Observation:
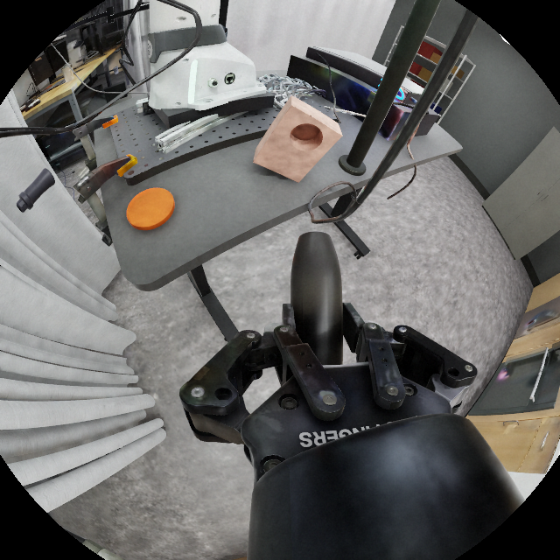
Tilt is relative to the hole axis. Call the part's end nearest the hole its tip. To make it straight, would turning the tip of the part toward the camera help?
No
